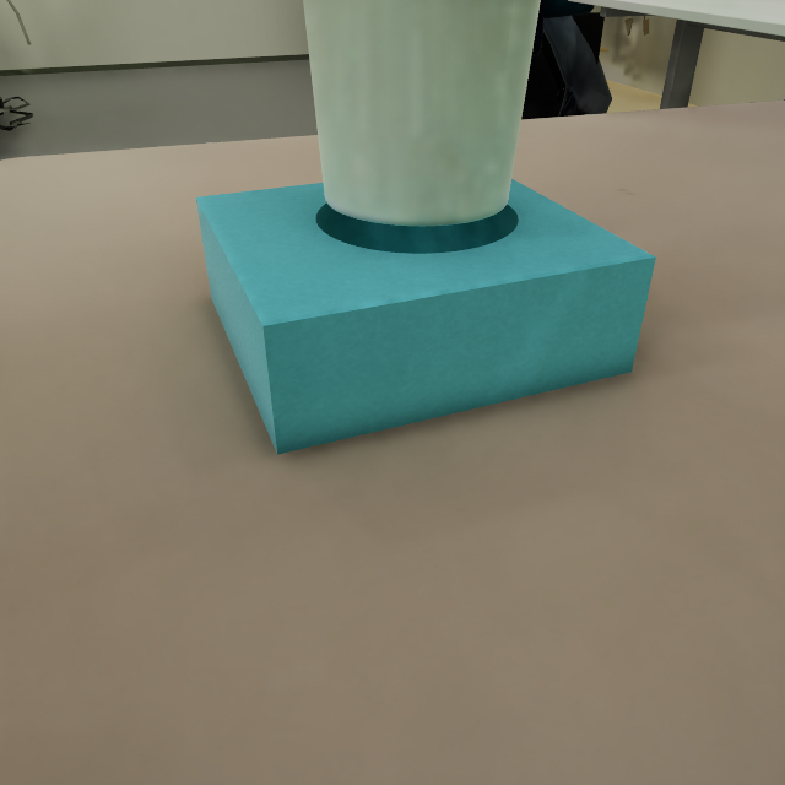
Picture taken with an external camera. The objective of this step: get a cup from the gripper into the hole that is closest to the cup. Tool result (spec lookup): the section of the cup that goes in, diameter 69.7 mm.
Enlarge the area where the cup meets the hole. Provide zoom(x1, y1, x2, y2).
zoom(240, 0, 600, 360)
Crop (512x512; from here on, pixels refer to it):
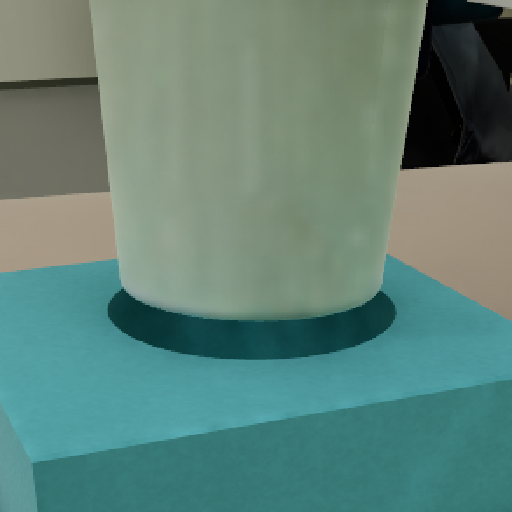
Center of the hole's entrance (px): [251, 305]
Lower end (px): [250, 286]
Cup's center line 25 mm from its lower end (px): [252, 182]
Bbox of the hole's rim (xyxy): [107, 262, 396, 359]
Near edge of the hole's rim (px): [250, 359]
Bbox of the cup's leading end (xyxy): [122, 257, 379, 323]
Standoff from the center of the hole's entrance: 5 mm
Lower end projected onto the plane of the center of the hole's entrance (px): [250, 304]
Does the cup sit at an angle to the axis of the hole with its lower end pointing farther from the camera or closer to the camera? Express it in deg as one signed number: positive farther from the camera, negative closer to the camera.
-4
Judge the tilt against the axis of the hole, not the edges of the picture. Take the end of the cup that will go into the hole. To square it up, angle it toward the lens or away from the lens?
Away from the lens
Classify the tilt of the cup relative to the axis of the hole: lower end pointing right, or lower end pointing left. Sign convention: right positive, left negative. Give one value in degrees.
0
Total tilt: 4 deg
